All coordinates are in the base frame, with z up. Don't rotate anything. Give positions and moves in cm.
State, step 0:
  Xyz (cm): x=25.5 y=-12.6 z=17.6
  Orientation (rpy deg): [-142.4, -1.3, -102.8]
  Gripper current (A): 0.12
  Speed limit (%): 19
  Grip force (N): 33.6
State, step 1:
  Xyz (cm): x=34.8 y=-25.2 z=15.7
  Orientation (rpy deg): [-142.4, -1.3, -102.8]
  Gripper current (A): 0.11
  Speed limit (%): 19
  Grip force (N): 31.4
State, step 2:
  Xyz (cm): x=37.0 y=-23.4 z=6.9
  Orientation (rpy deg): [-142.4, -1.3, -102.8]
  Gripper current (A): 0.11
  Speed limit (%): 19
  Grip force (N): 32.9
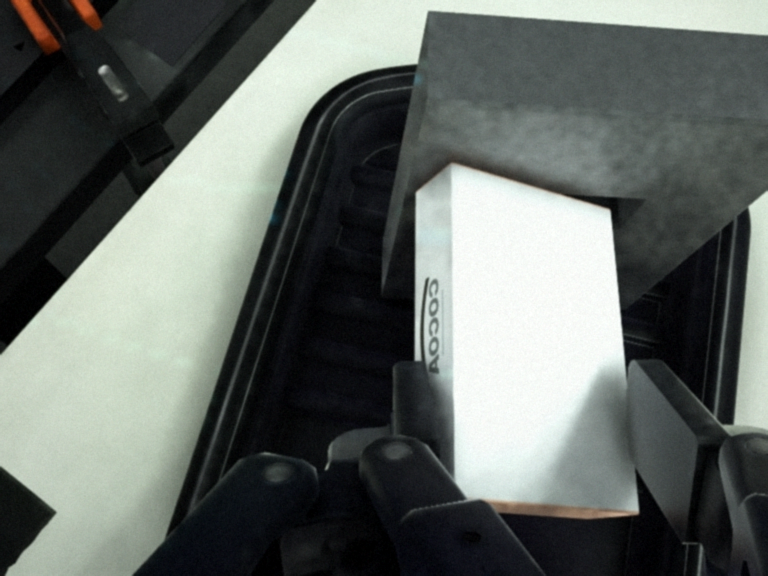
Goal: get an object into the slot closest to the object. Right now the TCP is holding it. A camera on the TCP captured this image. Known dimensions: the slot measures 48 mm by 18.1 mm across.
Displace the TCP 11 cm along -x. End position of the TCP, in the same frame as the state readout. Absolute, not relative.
x=26.0 y=-23.4 z=6.9
